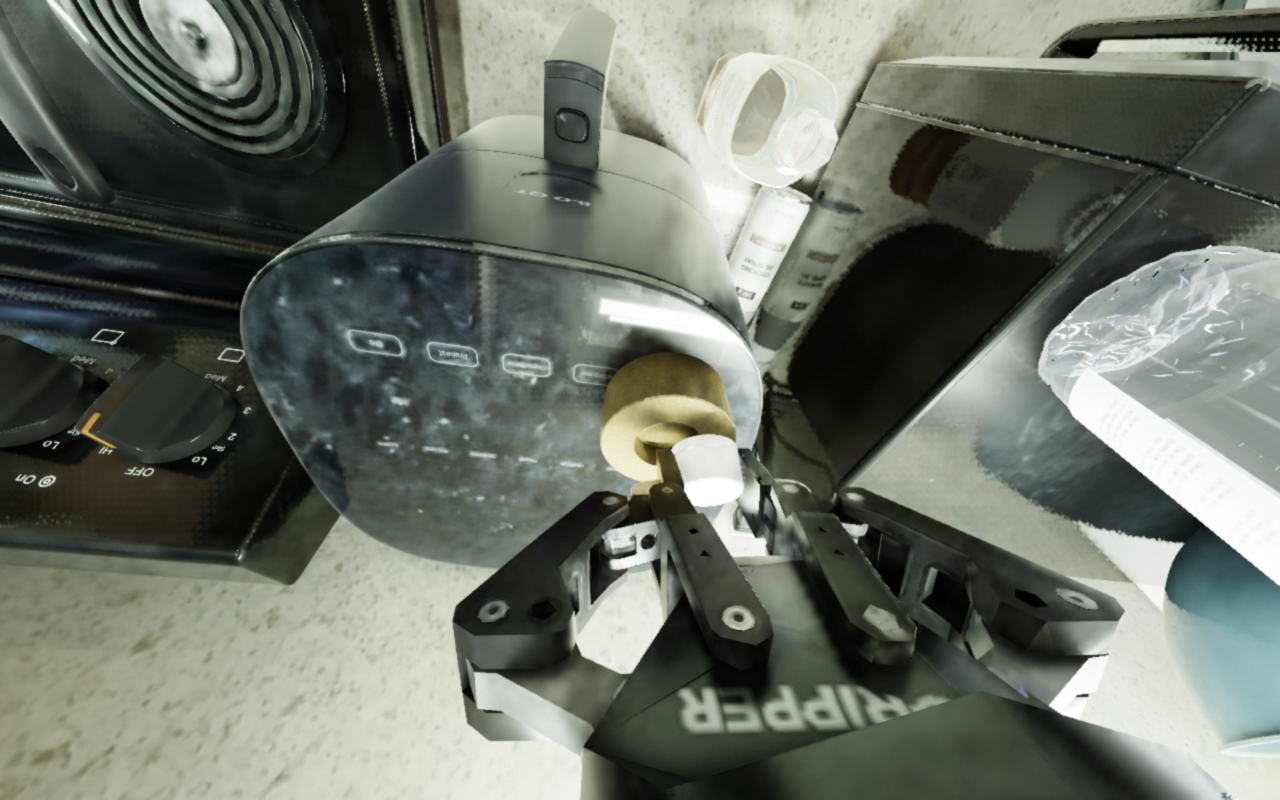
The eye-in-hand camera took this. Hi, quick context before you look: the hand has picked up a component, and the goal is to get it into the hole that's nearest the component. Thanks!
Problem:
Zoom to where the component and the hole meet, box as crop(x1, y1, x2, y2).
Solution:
crop(570, 290, 840, 560)
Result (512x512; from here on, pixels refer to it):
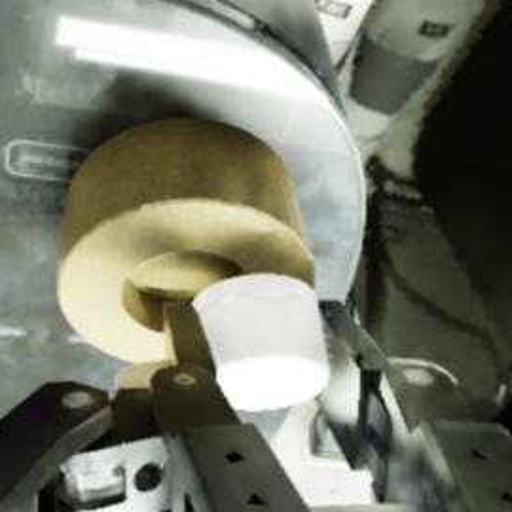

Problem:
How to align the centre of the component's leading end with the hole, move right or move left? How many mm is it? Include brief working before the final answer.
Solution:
Leading end at (252, 306), hole at (185, 295)
Gap along the axis ≈ 4.3 mm
Pushed straight in, it lands at (250, 292)
Its miss has a component of 64.5 px right
Scale that way ≈ 4.24 px/mm
Offset = 64.5 / 4.24 = 15.2 mm
Answer: Left, 15.2 mm

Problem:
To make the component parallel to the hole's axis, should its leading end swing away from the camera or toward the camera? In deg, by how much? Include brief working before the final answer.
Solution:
Leading end at (252, 306)
10 mm back along its center line: (258, 345)
If it were straight, that would be at (258, 341)
The difference has a component of 4.7 px away from the camera
At about 2.68 px/mm, that's 4.7 / 2.68 = 1.8 mm
Its back end leans asin(1.8 / 10) = 10° that way, so its leading end points toward the camera
Answer: Away, 10°
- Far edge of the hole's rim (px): (192, 334)
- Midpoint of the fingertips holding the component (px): (249, 340)
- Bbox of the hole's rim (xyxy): [120, 250, 251, 335]
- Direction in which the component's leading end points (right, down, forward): [-0.02, -0.80, 0.60]
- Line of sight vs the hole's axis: 50°
